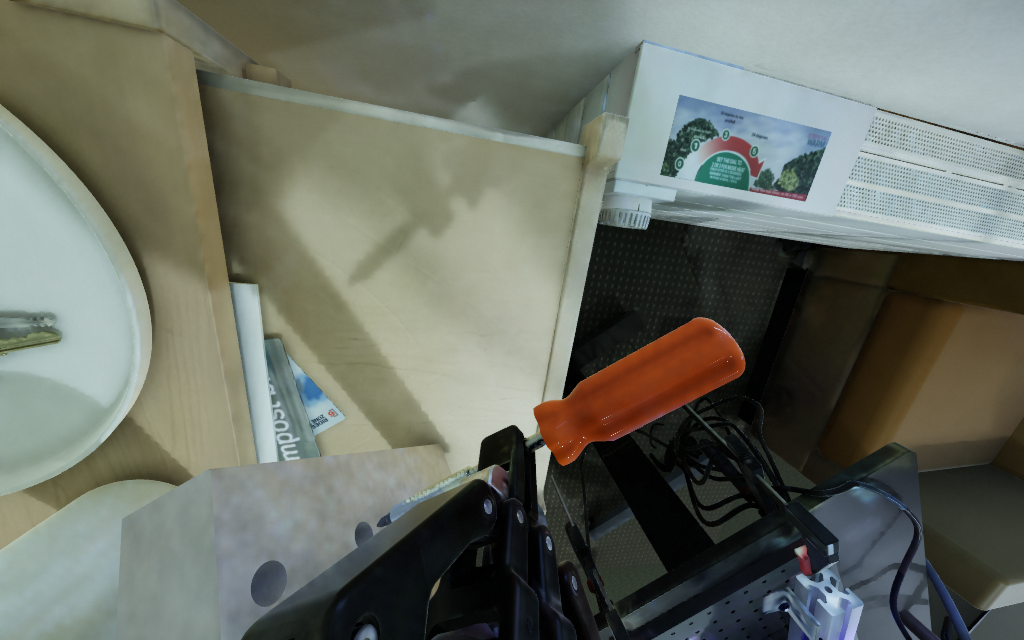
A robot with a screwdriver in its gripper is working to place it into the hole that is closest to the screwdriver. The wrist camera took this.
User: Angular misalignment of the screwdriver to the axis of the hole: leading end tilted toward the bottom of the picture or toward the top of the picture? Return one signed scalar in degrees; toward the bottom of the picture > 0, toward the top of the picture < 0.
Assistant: -1
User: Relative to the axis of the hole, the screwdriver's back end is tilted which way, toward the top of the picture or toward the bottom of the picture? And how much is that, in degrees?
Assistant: 1 deg down
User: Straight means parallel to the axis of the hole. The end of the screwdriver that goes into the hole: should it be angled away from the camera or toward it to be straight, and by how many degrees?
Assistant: Toward the camera, 8°
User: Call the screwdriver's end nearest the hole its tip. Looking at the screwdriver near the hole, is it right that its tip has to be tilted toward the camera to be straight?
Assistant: Yes
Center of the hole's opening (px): [364, 536]
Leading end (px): [377, 525]
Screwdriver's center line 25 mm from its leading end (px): [415, 505]
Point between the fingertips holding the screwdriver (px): [508, 441]
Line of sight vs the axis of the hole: 53 deg
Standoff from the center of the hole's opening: 9 mm
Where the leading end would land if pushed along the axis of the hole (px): [363, 533]
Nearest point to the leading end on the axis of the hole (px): [378, 528]
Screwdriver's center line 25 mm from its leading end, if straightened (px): [418, 502]
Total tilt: 8 deg
